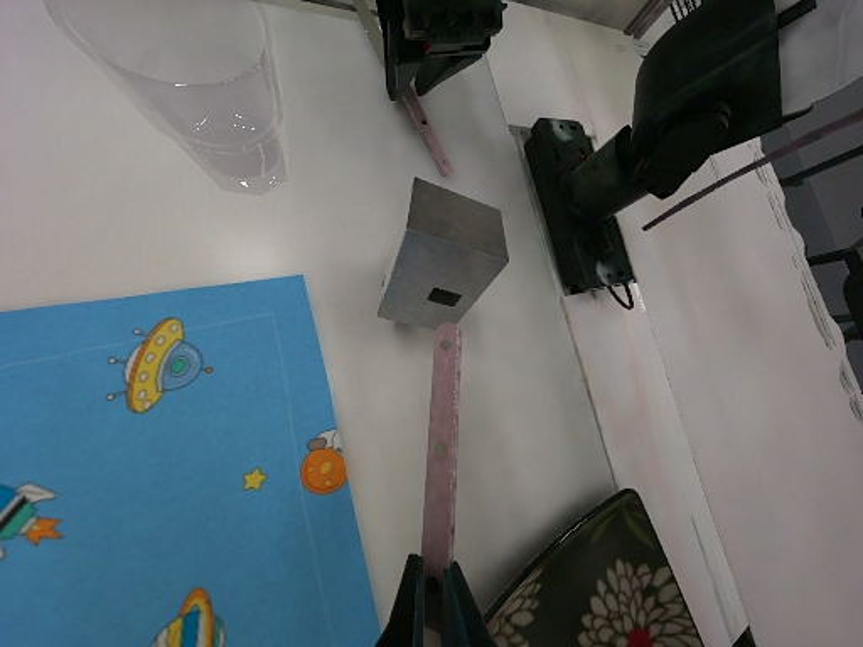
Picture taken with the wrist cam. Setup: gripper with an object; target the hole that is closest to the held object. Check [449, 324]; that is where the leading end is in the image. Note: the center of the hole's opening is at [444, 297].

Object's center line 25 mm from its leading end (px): [446, 373]
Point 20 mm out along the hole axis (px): [443, 327]
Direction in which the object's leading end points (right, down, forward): [0.07, -0.95, 0.32]
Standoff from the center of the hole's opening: 19 mm
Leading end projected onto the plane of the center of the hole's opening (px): [449, 295]
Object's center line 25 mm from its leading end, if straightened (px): [448, 369]
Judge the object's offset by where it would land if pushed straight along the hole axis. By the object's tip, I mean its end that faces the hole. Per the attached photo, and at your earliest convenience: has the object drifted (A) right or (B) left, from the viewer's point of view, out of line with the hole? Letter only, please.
A
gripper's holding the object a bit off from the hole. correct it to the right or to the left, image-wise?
to the left
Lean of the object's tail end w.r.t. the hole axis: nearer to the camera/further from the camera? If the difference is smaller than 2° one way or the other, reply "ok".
Further
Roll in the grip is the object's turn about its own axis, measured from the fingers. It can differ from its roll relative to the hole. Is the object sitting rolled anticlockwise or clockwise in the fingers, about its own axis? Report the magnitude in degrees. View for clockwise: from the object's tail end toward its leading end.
Hard to tell from this view: somewhere between 1° anticlockwise and 30° anticlockwise. I'd look again from closer, or from another side.
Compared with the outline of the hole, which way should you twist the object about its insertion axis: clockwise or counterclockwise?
Twist it clockwise.
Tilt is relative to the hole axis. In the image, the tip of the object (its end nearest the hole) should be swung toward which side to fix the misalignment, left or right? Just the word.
left
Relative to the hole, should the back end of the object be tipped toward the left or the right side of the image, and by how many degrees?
Toward the right side, 2 degrees
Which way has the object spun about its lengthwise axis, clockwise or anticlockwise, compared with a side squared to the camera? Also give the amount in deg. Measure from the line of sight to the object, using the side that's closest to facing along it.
Unclear from this view: somewhere between 17° anticlockwise and 45° anticlockwise. I'd look again from closer, or from another side.
